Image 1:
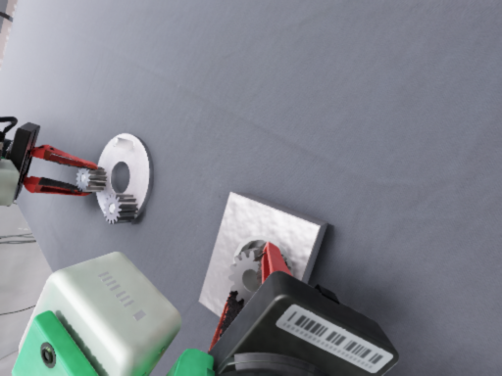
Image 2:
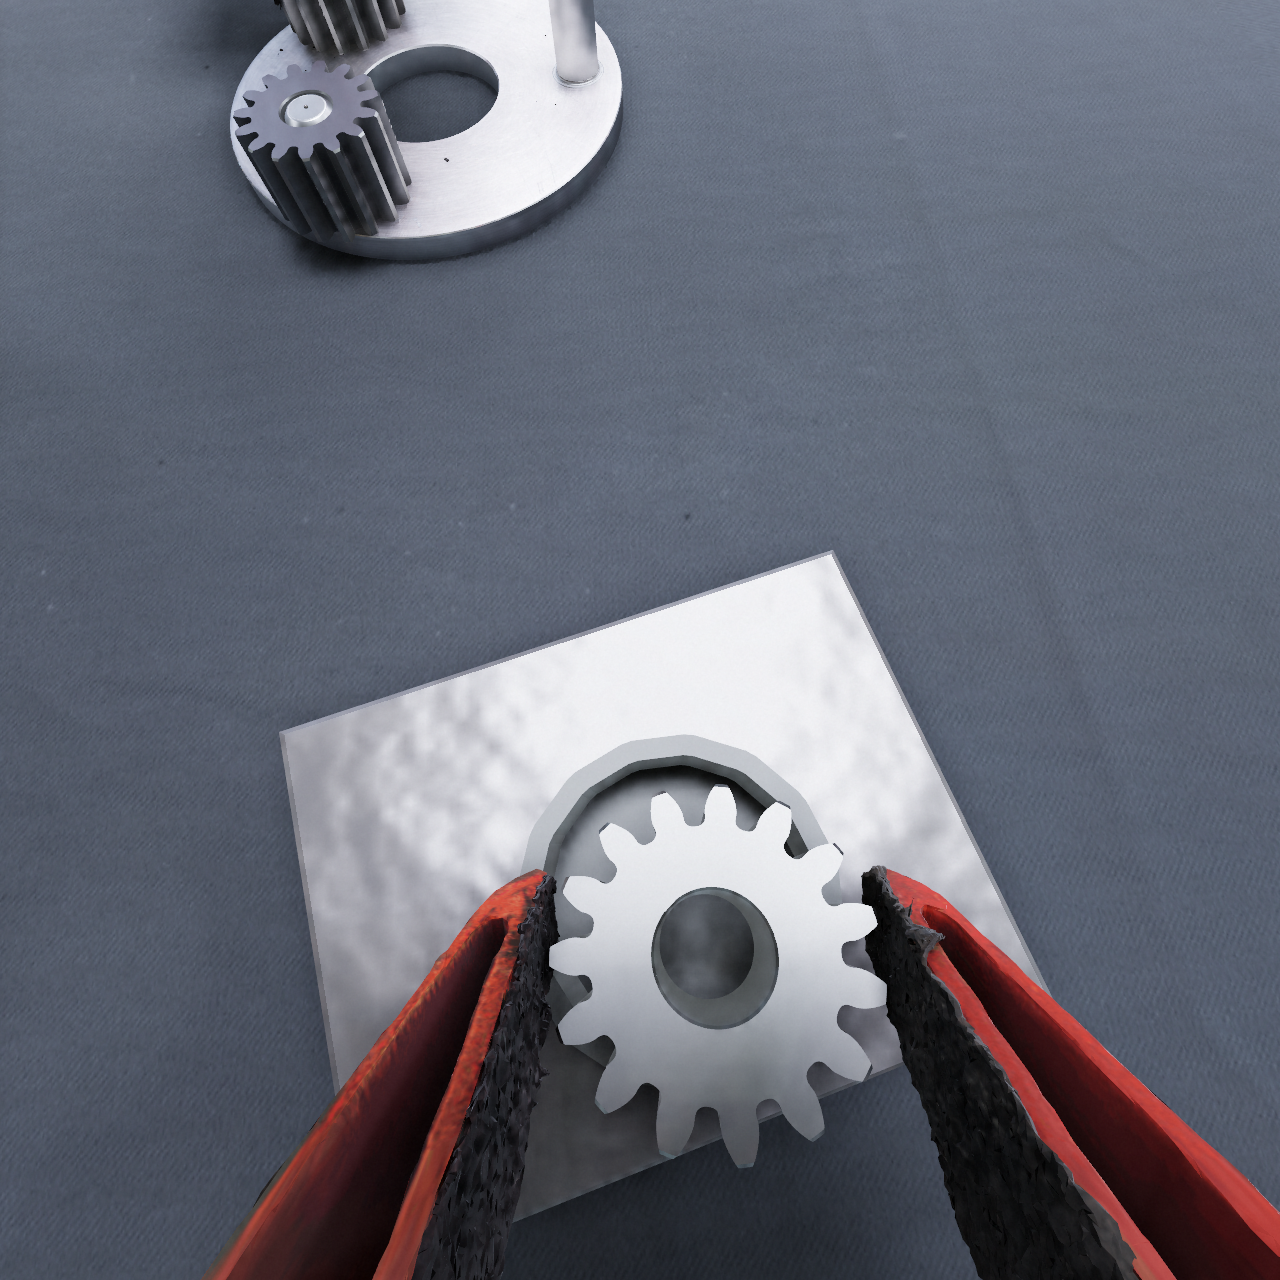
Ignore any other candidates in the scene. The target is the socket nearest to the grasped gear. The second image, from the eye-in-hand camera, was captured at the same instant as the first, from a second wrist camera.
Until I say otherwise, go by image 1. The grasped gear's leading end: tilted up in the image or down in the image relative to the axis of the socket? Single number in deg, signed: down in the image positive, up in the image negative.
2
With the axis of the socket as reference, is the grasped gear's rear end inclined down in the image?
No
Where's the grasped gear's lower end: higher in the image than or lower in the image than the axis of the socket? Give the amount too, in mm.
0.8 mm lower
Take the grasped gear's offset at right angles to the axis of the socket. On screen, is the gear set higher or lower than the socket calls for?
lower
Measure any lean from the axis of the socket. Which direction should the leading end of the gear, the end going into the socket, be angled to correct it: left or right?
left
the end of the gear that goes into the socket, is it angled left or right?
right
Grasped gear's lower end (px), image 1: (268, 272)
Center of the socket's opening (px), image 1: (260, 268)
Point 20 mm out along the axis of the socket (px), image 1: (249, 275)
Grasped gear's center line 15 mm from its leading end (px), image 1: (258, 276)
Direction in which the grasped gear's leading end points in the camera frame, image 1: [0.55, 0.08, 0.83]
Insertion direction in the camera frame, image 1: [0.47, 0.05, 0.88]
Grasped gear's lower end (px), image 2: (706, 944)
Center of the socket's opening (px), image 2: (678, 898)
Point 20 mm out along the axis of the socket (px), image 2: (683, 910)
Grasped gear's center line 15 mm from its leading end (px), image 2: (710, 950)
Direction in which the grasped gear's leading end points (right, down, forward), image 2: [0.06, 0.40, 0.91]
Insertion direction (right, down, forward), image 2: [0.03, 0.31, 0.95]
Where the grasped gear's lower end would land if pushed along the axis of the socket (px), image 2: (705, 942)
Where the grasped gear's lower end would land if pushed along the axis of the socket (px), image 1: (269, 271)
